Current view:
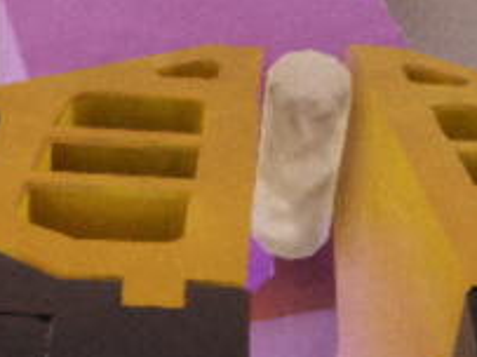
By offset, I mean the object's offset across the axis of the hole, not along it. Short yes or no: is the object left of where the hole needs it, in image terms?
No
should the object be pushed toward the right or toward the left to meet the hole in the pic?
toward the left
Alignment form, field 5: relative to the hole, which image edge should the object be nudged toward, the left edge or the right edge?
Left edge
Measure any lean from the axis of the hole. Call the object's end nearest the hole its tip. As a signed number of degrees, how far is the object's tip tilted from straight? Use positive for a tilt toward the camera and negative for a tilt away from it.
-7.9°
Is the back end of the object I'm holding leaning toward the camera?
Yes.
